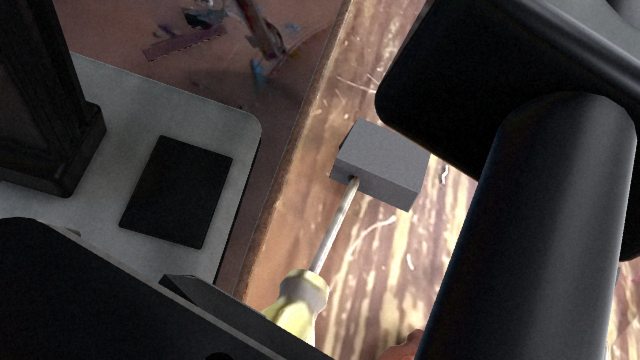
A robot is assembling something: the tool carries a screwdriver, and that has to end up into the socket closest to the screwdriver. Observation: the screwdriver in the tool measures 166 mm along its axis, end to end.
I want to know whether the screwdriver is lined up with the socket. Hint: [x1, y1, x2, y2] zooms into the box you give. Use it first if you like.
[290, 130, 390, 230]
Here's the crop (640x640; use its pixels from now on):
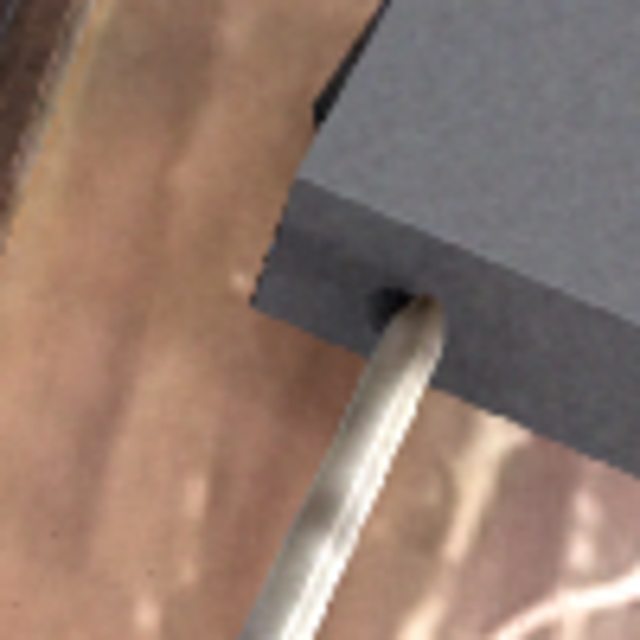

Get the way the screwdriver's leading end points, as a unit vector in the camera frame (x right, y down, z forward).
[0.35, -0.61, 0.72]

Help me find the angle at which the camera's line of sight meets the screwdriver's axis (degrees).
41.6°

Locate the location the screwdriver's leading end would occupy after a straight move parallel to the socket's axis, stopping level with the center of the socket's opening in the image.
(435, 292)

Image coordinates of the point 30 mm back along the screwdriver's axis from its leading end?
(317, 542)

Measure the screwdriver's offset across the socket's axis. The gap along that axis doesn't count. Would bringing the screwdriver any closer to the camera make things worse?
Yes

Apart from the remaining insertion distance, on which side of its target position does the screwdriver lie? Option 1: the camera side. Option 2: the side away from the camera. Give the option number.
1

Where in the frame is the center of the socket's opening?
(395, 315)

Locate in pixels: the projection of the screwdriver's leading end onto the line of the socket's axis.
(392, 321)

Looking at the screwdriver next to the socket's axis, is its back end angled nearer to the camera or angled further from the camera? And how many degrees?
Further, 0.7°

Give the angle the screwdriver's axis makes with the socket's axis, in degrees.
0.7°
